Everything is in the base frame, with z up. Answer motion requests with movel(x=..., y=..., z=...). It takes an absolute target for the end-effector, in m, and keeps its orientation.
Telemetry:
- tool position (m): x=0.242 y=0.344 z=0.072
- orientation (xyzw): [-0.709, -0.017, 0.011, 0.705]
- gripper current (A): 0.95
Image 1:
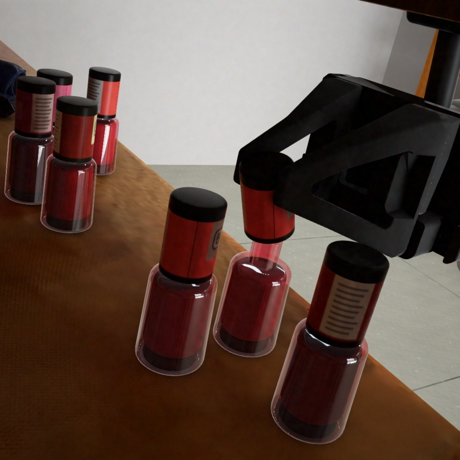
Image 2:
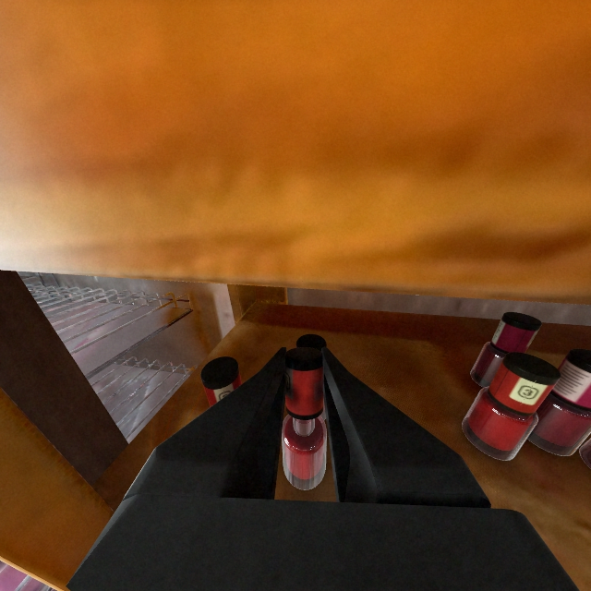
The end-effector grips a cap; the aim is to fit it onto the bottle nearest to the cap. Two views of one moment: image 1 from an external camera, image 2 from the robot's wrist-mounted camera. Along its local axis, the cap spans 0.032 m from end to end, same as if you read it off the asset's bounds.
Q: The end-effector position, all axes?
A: x=0.242 y=0.344 z=0.072

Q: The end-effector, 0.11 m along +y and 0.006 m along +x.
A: movel(x=0.248, y=0.454, z=0.072)

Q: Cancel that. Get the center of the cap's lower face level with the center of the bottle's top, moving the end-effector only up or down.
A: movel(x=0.242, y=0.344, z=0.068)
